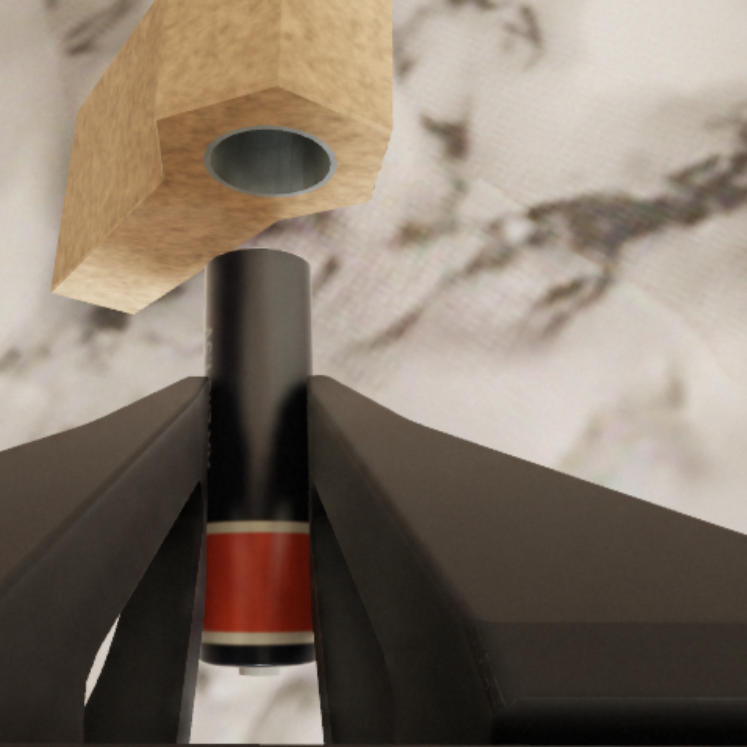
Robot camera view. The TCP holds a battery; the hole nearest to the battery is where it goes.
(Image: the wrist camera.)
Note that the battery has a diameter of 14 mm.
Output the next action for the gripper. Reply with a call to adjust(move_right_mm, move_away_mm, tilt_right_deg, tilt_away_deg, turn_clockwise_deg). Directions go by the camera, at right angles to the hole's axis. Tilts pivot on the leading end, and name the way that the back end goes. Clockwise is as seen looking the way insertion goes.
adjust(0.9, -8.7, -3, -4, 0)
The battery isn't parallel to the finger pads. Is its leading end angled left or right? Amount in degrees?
0°
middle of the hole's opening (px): (270, 163)
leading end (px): (257, 265)
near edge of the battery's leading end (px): (258, 245)
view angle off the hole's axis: 58°
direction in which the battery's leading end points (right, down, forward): [0.00, -0.95, 0.30]
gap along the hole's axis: 0.010 m
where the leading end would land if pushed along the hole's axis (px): (261, 197)
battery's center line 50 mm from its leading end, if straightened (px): (234, 675)
